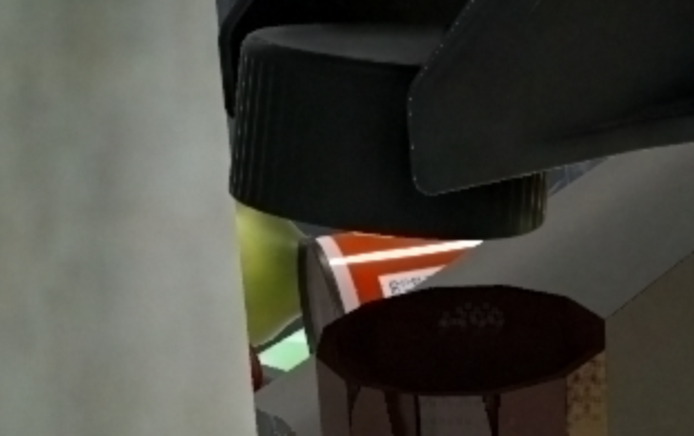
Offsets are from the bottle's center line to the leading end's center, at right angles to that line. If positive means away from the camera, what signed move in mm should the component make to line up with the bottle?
-16.3 mm
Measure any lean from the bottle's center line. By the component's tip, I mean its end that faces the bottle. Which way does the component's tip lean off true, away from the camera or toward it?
Toward
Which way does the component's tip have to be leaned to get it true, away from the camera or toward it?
Away
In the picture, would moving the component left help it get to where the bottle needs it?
No
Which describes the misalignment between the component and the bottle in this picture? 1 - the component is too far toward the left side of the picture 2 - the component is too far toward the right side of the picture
1
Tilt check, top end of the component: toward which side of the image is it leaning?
Right
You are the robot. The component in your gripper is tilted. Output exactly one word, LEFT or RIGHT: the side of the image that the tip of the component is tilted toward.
LEFT
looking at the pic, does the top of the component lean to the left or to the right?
right
